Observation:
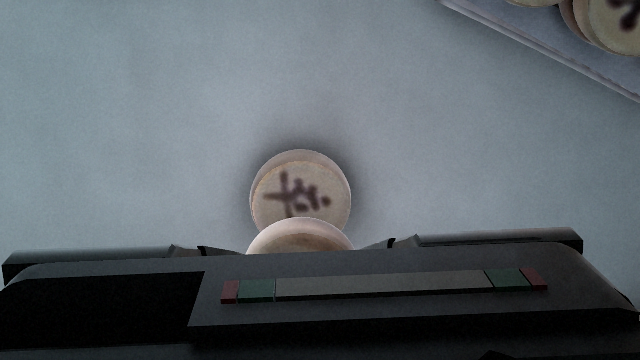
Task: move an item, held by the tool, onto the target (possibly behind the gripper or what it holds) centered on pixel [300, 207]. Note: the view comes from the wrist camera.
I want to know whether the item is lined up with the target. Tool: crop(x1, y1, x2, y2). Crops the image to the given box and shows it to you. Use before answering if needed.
crop(150, 80, 430, 360)
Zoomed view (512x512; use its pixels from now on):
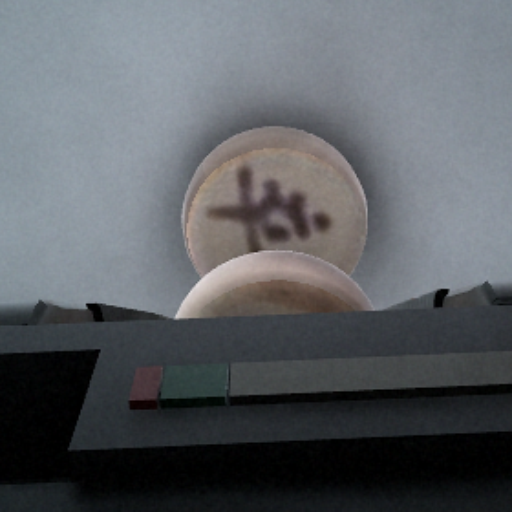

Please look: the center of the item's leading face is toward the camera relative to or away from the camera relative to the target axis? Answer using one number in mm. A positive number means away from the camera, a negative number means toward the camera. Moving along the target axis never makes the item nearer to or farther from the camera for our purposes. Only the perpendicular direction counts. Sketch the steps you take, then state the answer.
Leading end at (276, 343), target at (275, 233)
Gap along the axis ≈ 26.4 mm
Pushed straight on, it lands at (273, 258)
Its miss has a component of 25.2 px away from the camera
Scale that way ≈ 6.5 px/mm
Offset = 25.2 / 6.5 = 3.9 mm
Final answer: 3.9

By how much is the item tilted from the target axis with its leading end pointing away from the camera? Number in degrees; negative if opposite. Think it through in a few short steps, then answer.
If it were straight, the item would be seen about 27° from end-on
It's seen about 26° from end-on
Its back end leans 27 - 26 = 1° toward the camera, so its leading end points away from the camera
Final answer: 1

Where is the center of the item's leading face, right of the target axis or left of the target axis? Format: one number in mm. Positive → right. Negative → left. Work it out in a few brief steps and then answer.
Leading end at (276, 343), target at (275, 233)
Gap along the axis ≈ 26.4 mm
Pushed straight on, it lands at (273, 258)
Its miss has a component of 3.6 px left
Scale that way ≈ 7.06 px/mm
Offset = 3.6 / 7.06 = 0.5 mm
Final answer: -0.5
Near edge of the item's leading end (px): (272, 246)
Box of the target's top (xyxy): [184, 148, 366, 314]
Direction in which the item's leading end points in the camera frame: [-0.03, -0.33, 0.94]
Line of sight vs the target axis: 23°
